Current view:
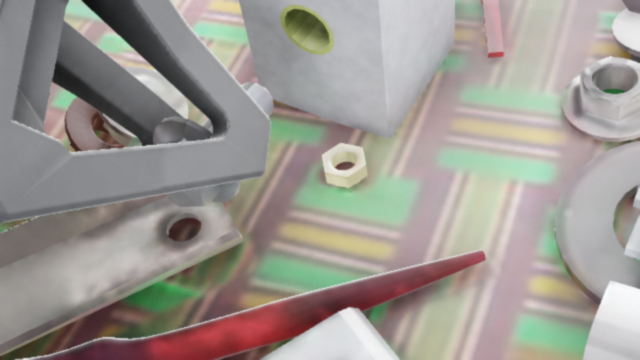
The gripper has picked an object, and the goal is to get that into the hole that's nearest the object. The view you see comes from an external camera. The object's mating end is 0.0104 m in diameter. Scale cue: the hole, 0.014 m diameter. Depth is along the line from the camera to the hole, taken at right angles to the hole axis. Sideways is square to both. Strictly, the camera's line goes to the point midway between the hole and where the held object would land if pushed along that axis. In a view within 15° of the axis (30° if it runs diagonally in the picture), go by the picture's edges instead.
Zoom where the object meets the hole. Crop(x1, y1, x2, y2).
crop(190, 0, 370, 180)
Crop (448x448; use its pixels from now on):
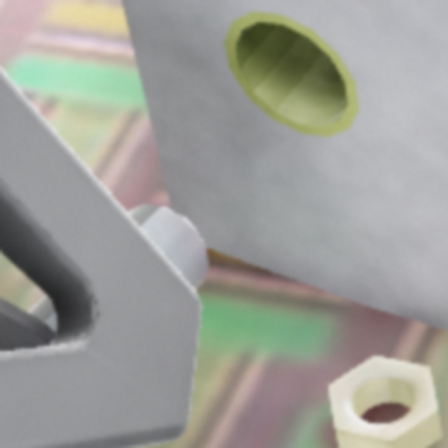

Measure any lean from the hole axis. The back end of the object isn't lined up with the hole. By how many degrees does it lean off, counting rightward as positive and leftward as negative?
-4°

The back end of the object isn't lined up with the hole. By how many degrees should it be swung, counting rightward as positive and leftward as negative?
+4°

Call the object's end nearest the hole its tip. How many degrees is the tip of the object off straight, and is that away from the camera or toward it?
6°, away from the camera

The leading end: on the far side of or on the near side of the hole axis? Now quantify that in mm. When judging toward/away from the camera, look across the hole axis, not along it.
far side, 6.3 mm

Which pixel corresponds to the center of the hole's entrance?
[291, 75]

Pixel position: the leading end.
[173, 239]

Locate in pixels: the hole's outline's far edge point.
[266, 105]

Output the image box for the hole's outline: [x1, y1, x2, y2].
[235, 22, 347, 126]

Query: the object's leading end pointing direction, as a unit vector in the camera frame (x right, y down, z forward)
[0.51, -0.63, 0.59]

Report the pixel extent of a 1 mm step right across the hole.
9.5

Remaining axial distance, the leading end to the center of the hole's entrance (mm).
21.2 mm

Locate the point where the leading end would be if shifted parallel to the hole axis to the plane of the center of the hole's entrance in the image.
[279, 111]
